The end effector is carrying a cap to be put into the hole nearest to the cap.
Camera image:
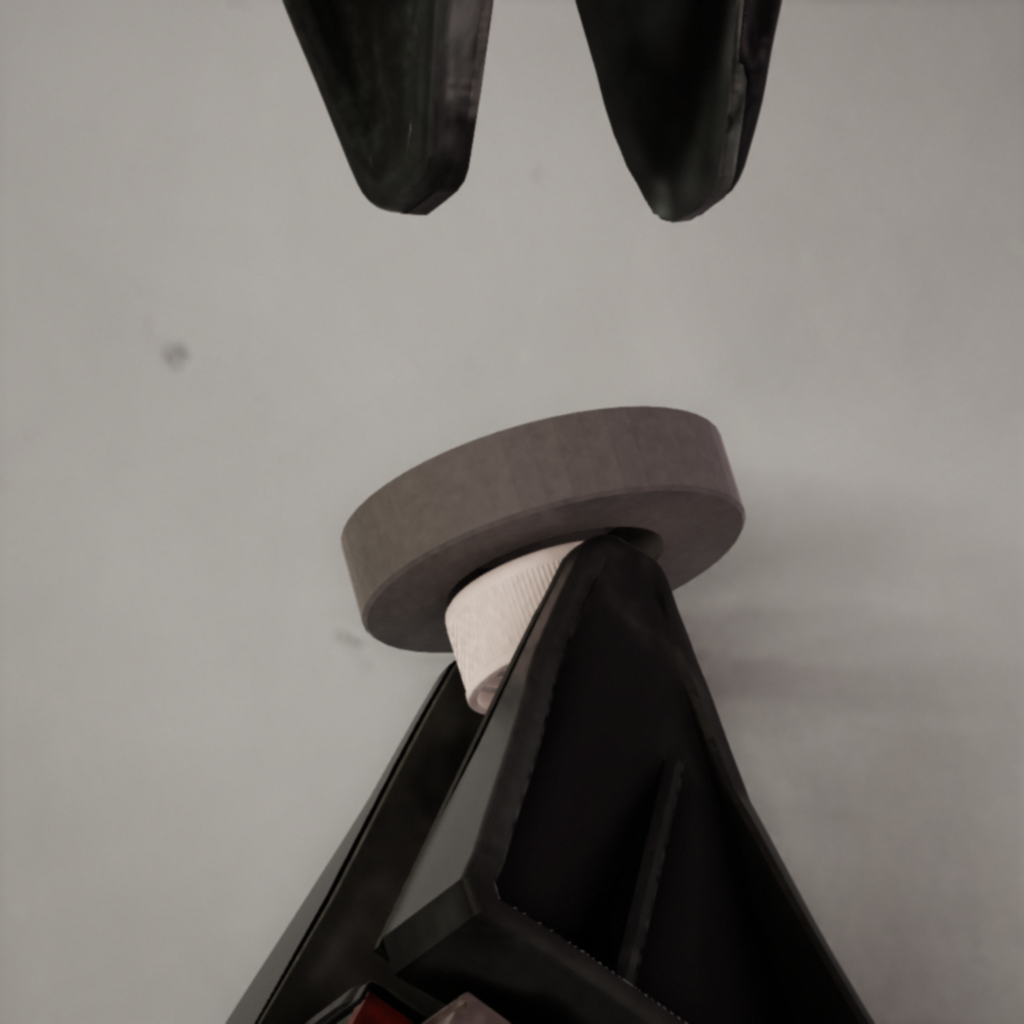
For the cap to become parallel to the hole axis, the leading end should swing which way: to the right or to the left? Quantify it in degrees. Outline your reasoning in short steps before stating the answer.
Leading end at (540, 581)
10 mm back along its center line: (562, 645)
If it were straight, that would be at (559, 646)
The difference has a component of 3.0 px to the right
At about 7.12 px/mm, that's 3.0 / 7.12 = 0.4 mm
Its back end leans asin(0.4 / 10) = 2° that way, so its leading end points to the left
Answer: right, 2°
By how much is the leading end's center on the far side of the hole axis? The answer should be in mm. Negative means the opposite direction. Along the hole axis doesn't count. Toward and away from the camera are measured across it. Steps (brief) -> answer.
Leading end at (540, 581), hole at (555, 574)
Gap along the axis ≈ 1.9 mm
Pushed straight in, it lands at (536, 569)
Its miss has a component of 10.1 px nearer to the camera
Scale that way ≈ 2.24 px/mm
Offset = 10.1 / 2.24 = 4.5 mm
Answer: -4.5
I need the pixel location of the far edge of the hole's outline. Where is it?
(565, 608)
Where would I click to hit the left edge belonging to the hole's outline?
(447, 606)
